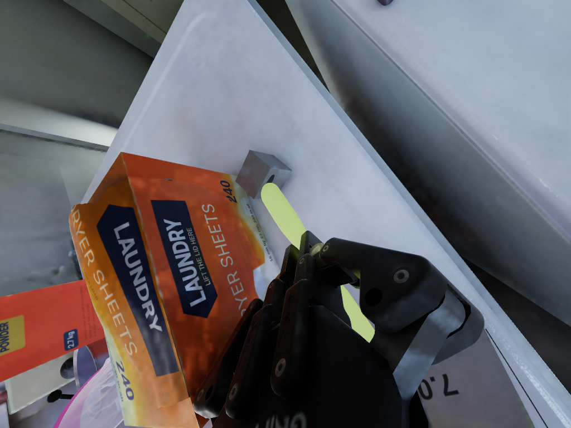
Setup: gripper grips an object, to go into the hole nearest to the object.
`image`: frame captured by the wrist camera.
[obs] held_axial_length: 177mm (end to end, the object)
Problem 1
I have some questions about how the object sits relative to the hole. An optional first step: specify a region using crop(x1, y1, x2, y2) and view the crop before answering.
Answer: crop(240, 160, 350, 270)
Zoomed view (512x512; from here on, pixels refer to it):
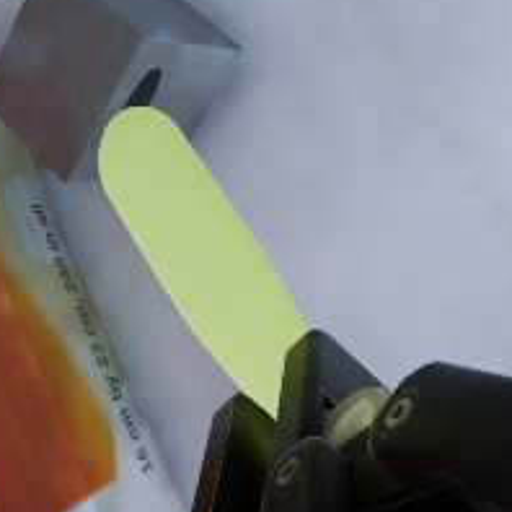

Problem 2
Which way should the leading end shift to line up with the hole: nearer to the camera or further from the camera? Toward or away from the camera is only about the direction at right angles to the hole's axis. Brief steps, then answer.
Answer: Leading end at [114, 119], hole at [132, 113]
Gap along the axis ≈ 1.7 mm
Pushed straight in, it lands at [109, 114]
Its miss has a component of 16.7 px nearer to the camera
Scale that way ≈ 2.43 px/mm
Offset = 16.7 / 2.43 = 6.9 mm
Answer: further

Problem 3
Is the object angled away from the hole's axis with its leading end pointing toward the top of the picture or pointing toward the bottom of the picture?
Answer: up
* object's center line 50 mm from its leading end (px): [243, 318]
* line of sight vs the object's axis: 61 deg
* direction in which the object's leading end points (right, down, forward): [-0.52, -0.80, 0.31]
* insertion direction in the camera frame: [-0.68, -0.64, 0.34]
